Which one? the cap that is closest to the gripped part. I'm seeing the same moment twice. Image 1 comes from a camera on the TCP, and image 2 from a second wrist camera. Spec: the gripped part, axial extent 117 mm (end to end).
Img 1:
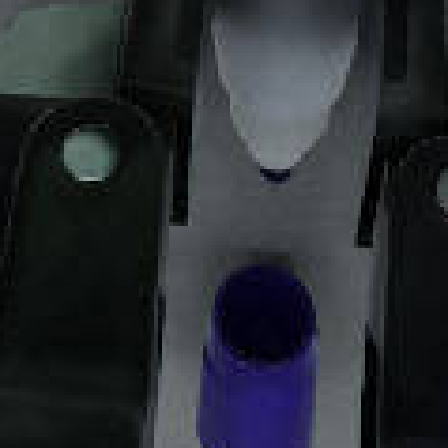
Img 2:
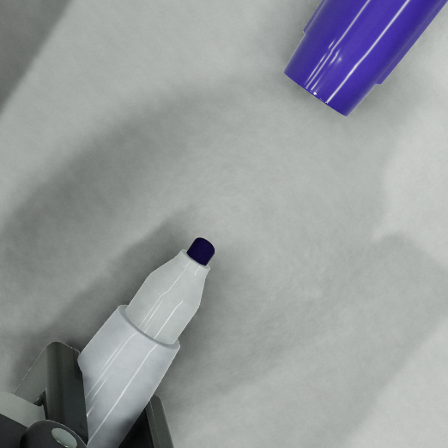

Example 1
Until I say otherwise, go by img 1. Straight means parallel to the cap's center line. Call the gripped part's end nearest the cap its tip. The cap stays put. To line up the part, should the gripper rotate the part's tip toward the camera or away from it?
Rotate the tip 2.0° toward the camera.

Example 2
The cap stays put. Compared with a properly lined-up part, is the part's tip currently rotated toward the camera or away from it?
The tip is rotated 2.0° away from the camera.

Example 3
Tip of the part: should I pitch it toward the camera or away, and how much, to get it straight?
Toward, 2.0°
